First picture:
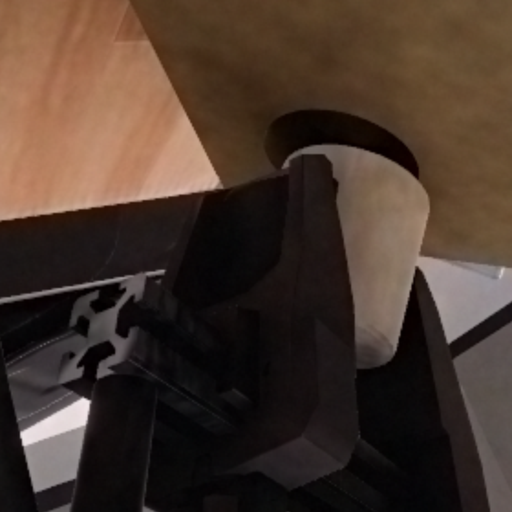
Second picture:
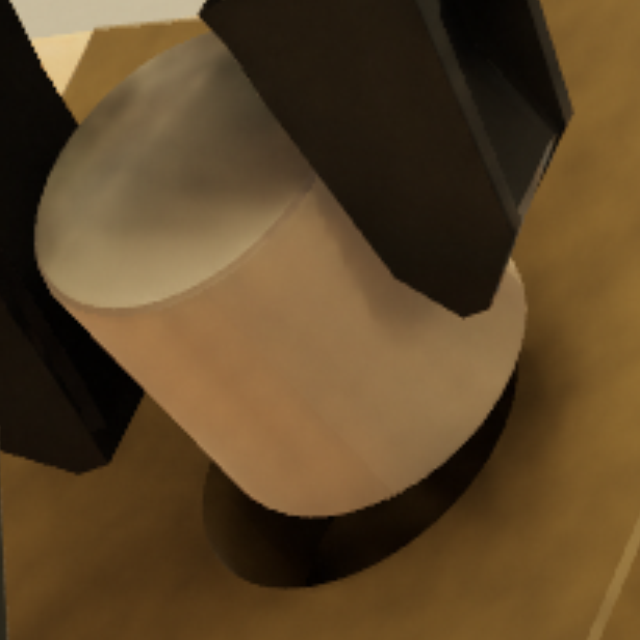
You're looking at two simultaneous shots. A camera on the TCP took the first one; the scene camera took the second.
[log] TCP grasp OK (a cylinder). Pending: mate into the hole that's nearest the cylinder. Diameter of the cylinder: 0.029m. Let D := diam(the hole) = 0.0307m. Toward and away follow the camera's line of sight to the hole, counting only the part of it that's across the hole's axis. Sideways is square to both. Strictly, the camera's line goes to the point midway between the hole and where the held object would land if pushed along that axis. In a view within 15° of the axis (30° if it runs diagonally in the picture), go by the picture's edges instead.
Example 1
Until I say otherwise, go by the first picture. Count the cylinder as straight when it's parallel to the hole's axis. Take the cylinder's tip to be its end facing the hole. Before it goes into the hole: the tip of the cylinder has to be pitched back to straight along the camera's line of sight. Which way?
Away from the lens
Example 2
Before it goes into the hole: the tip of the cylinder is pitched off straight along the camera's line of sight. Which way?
Toward the lens
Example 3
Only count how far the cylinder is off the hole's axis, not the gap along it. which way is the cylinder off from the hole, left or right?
right
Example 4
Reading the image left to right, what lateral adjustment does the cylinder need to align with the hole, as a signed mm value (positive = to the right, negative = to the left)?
-4.3 mm
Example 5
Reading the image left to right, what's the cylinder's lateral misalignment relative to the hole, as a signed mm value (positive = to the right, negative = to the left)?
+4.3 mm
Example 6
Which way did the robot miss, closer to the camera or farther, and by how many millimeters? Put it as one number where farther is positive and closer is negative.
+1.8 mm
